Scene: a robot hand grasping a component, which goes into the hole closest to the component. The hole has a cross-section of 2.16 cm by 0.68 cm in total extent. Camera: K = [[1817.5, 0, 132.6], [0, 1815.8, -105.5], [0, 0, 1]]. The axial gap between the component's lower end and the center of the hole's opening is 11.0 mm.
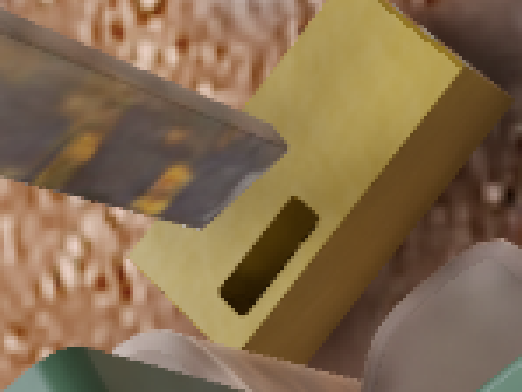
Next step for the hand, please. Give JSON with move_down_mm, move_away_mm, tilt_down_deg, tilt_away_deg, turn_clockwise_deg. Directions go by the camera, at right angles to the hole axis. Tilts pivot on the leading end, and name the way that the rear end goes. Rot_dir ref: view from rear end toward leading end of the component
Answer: {"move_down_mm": 10.5, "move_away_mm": -5.5, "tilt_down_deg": -1, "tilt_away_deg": 2, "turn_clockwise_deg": -10}
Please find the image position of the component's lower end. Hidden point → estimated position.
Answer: (234, 176)
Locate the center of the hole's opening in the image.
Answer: (268, 255)
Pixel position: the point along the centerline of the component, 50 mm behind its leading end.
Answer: (99, 130)
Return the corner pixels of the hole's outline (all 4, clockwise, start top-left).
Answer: (293, 192), (322, 218), (243, 319), (215, 292)
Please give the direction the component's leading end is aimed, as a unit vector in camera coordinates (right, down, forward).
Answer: [0.43, 0.27, 0.86]
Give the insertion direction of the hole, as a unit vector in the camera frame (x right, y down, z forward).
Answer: [0.45, 0.29, 0.84]
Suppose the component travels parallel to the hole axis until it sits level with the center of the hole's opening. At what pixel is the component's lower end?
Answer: (260, 186)
